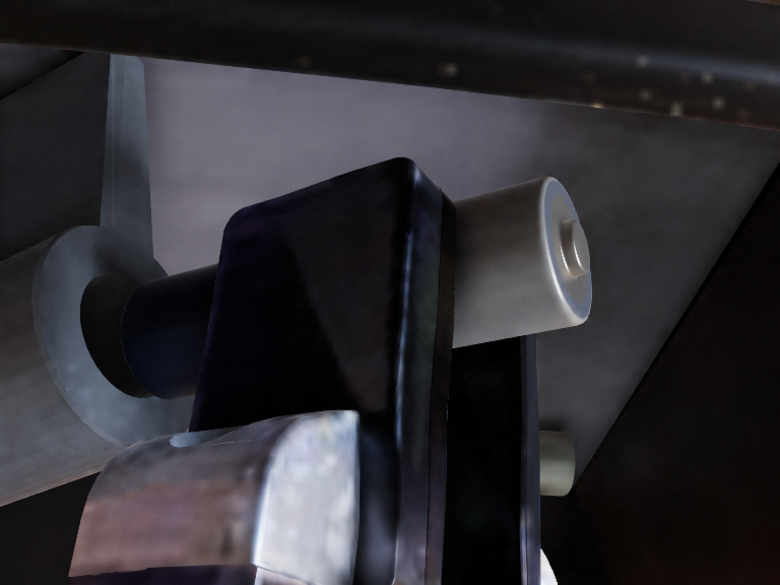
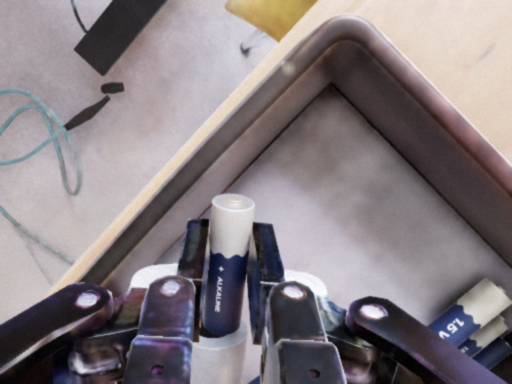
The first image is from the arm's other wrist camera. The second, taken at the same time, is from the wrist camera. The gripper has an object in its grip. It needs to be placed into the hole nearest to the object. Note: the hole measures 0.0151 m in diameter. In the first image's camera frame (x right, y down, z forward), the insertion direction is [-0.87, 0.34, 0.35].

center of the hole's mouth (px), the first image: [128, 334]
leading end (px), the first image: [162, 340]
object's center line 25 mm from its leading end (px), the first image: [345, 299]
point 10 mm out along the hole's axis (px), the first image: [199, 305]
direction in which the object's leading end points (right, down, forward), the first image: [-0.88, 0.20, 0.44]
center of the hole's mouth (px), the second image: [211, 327]
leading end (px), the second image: [221, 322]
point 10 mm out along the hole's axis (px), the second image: [213, 302]
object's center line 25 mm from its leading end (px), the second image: [227, 264]
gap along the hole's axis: 2 mm
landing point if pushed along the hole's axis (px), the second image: [221, 327]
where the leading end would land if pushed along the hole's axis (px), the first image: [149, 345]
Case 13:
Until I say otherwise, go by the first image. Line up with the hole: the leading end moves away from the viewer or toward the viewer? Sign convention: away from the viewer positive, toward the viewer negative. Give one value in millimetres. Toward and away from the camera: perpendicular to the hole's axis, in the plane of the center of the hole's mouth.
-3
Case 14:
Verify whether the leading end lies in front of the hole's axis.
no
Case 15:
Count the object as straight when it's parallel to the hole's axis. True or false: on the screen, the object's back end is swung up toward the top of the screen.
False
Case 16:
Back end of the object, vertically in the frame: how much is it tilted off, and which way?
7°, down
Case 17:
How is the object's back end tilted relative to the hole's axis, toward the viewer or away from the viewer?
toward
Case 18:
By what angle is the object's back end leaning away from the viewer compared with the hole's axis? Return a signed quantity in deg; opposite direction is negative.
-6
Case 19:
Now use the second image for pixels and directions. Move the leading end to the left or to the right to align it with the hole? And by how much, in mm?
left, 4 mm
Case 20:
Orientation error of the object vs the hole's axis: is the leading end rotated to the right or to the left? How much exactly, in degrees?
0 degrees
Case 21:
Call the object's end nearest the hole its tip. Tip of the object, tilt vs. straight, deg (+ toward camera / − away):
-10°
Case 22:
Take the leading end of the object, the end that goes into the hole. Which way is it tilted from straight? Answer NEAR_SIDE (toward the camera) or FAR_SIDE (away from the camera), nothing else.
FAR_SIDE
